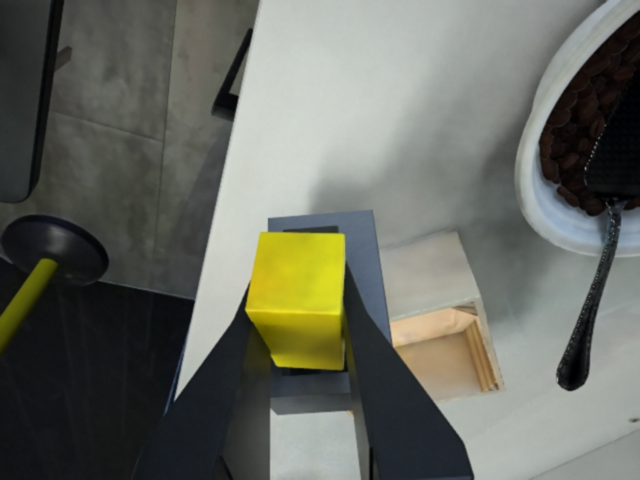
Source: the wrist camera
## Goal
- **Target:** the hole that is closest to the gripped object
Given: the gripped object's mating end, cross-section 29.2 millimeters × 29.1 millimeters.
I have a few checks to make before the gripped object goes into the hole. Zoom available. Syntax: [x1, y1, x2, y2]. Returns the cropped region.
[240, 250, 400, 410]
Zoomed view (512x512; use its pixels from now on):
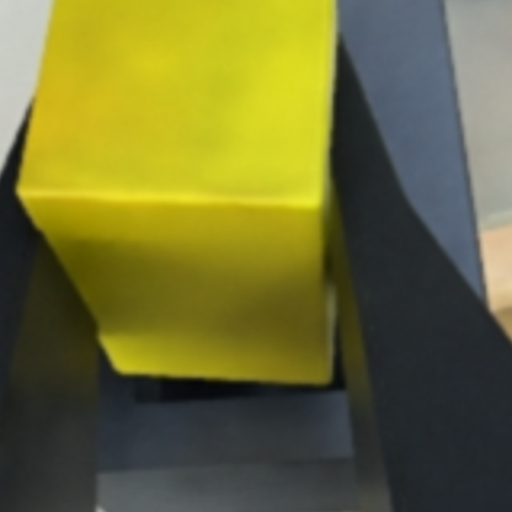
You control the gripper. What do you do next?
Twist the gripped object 7.0 degrees anticlockwise, as seen from its rear end. Then slide it straight in.
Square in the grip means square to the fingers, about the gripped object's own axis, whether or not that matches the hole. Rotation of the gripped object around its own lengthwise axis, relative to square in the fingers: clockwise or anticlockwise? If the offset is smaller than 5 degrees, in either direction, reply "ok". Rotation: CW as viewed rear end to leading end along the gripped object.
Clockwise
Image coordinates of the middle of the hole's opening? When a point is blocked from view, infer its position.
(239, 289)
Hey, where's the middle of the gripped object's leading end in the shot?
(232, 274)
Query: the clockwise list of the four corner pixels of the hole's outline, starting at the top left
(135, 197), (337, 183), (355, 390), (133, 404)
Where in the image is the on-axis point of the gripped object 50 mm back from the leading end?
(189, 111)
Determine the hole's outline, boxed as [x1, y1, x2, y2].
[133, 183, 355, 404]
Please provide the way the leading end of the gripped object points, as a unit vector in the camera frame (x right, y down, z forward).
[0.08, 0.55, 0.83]
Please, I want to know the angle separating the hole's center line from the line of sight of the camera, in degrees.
19.0 degrees
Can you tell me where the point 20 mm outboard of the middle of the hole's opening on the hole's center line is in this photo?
(226, 239)
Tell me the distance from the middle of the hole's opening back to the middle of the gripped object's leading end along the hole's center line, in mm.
7.1 mm
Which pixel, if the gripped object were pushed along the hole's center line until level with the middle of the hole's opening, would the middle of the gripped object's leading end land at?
(236, 291)
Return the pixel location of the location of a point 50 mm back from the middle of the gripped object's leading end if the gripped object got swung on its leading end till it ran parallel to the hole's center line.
(189, 116)
